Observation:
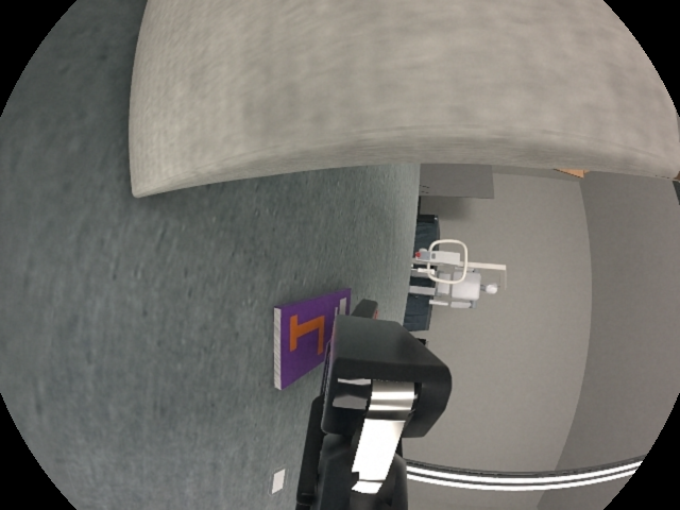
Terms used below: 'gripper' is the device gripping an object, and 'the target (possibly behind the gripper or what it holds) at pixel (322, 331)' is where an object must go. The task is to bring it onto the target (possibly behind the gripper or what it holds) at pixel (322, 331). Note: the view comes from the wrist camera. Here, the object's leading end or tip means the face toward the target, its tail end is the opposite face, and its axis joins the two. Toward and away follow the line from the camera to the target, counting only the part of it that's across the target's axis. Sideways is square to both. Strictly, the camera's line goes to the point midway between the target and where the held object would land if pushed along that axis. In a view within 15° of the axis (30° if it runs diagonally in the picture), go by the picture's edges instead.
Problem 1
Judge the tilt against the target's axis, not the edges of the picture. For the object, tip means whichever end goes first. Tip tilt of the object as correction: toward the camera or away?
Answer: As correction, the tip should be tilted 13° away from the camera.
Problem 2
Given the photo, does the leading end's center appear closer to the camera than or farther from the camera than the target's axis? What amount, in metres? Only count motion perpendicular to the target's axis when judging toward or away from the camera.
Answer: farther, 0.0054 m
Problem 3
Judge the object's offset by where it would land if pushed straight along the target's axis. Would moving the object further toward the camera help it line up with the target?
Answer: Yes
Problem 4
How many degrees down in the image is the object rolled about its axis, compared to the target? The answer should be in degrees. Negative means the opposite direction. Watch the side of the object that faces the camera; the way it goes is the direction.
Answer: +3
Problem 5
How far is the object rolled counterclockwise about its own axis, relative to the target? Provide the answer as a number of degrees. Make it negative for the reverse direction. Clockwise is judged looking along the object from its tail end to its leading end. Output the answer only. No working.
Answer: +3
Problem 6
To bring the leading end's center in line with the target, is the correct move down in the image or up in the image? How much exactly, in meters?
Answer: up, 0.0086 m
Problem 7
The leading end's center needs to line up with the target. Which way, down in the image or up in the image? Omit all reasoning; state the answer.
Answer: up
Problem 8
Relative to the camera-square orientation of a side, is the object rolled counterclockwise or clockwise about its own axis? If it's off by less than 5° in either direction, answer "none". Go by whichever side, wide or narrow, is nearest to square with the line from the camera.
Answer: counterclockwise
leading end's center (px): (342, 346)
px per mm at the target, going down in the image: 1.2
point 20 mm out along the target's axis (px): (343, 336)
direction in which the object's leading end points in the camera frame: [-0.95, -0.18, 0.24]
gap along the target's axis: 0.0186 m
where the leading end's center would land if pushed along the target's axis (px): (322, 341)
